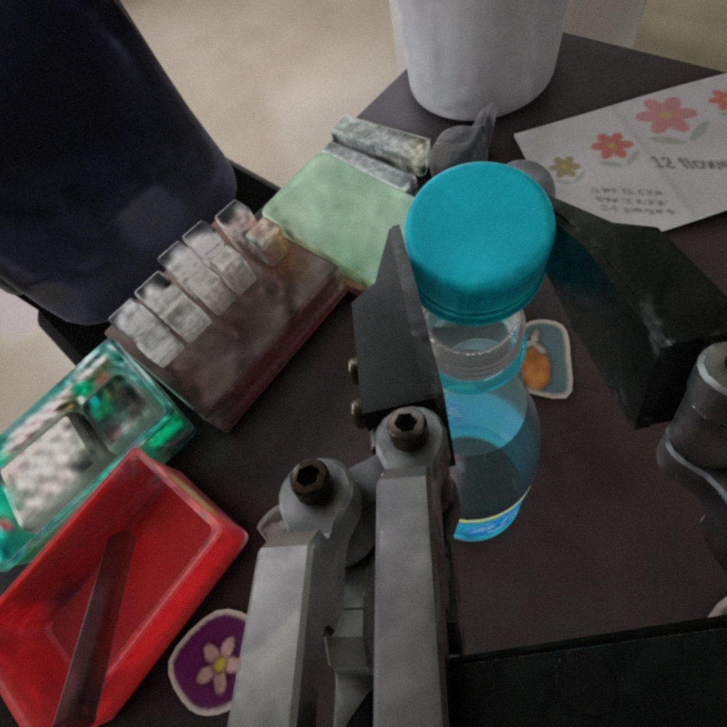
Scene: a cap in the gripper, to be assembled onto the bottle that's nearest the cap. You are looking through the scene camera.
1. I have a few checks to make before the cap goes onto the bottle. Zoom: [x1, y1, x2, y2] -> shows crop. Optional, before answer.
[300, 120, 590, 410]
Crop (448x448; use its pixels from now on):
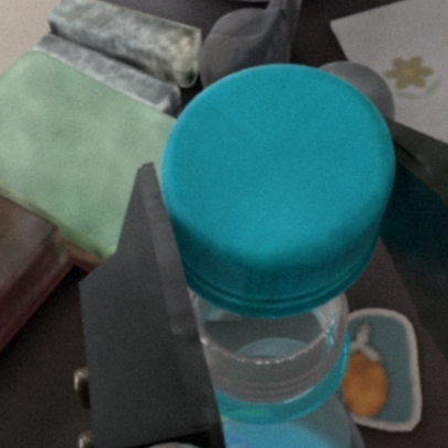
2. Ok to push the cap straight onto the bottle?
Not yet. Swing the cap's top 3° left and 10° away from the camera, pivoting on its bottom. Shift the cap 9.3 mm toward the camera. Then slide it straight on.
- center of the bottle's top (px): (262, 299)
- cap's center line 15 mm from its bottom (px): (274, 166)
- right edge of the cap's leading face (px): (379, 220)
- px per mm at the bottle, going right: 6.6
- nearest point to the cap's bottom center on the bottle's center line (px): (263, 271)
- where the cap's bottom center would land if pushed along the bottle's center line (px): (266, 249)
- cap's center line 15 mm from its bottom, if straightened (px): (269, 149)
